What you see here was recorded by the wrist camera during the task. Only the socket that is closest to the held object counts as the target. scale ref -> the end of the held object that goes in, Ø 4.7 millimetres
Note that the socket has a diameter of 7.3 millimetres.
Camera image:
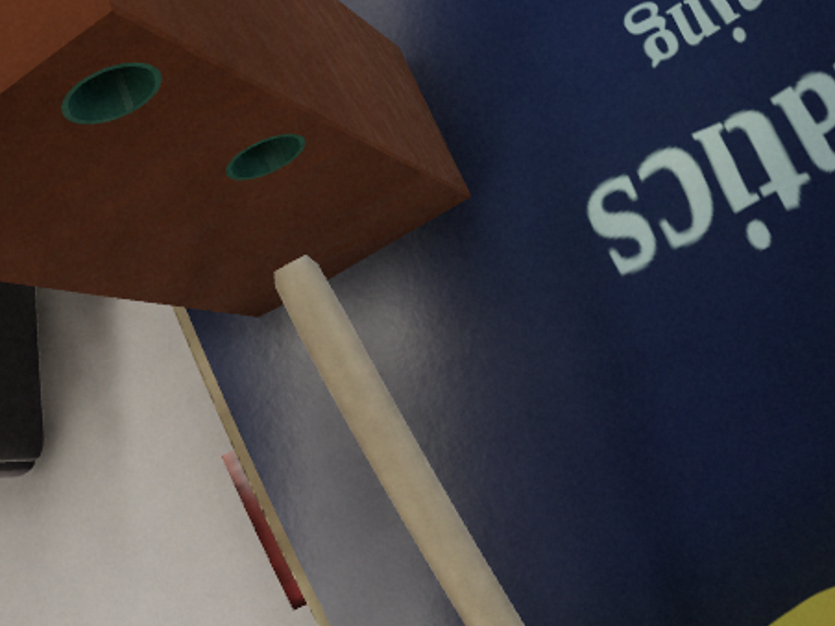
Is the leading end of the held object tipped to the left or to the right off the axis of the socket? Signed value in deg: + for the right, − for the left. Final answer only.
-4
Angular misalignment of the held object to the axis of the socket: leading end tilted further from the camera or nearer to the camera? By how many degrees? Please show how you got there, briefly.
If it were straight, the held object would be seen about 73° from end-on
It's seen about 90° from end-on
Its back end leans 90 - 73 = 17° further from the camera, so its leading end points nearer to the camera
=> 17 degrees nearer
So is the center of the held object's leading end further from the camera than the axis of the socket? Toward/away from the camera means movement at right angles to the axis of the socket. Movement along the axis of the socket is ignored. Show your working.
Leading end at (290, 263), socket at (265, 157)
Gap along the axis ≈ 12.3 mm
Pushed straight in, it lands at (241, 146)
Its miss has a component of 19.7 px nearer to the camera
Scale that way ≈ 4.15 px/mm
Offset = 19.7 / 4.15 = 4.7 mm
=> No
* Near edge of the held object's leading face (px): (290, 262)
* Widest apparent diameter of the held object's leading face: 48 px
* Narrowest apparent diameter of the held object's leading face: 1 px
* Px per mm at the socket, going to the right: 10.3
